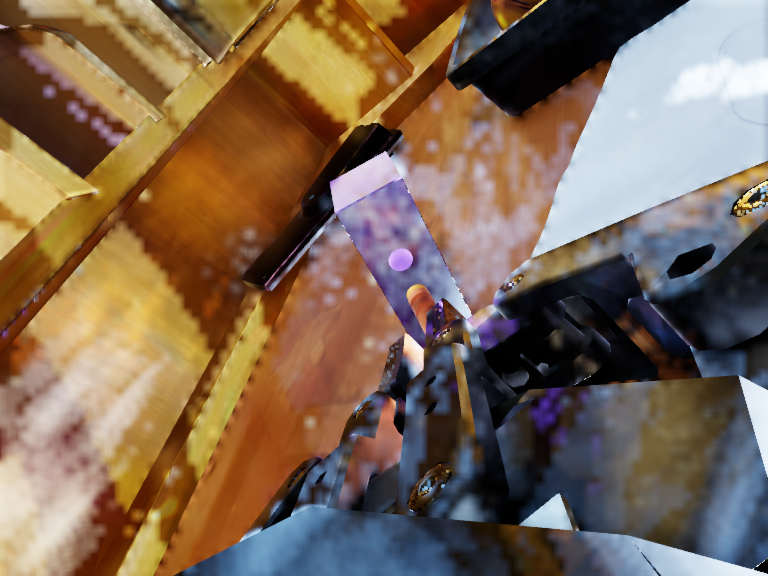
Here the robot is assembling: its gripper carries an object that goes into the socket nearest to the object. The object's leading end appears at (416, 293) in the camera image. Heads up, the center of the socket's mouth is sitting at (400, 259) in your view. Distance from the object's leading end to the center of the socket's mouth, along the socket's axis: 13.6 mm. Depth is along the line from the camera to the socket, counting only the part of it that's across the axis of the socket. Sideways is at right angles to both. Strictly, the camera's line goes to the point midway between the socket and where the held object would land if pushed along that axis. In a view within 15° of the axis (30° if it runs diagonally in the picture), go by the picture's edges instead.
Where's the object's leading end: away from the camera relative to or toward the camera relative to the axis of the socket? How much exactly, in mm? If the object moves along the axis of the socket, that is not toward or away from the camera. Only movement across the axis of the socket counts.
Away, 8 mm

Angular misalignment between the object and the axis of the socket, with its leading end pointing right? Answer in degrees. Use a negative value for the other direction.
-4

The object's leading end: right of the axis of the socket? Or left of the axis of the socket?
Right

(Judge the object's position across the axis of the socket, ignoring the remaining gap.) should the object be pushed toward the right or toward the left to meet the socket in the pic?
toward the left

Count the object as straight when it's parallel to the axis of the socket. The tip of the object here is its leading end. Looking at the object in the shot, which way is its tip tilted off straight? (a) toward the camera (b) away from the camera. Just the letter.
a
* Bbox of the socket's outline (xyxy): [388, 248, 412, 270]
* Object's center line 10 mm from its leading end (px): (425, 308)
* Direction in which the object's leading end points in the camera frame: [-0.24, -0.52, 0.82]
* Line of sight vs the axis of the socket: 26 degrees
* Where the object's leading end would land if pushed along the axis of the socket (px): (409, 276)
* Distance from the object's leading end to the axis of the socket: 8 mm
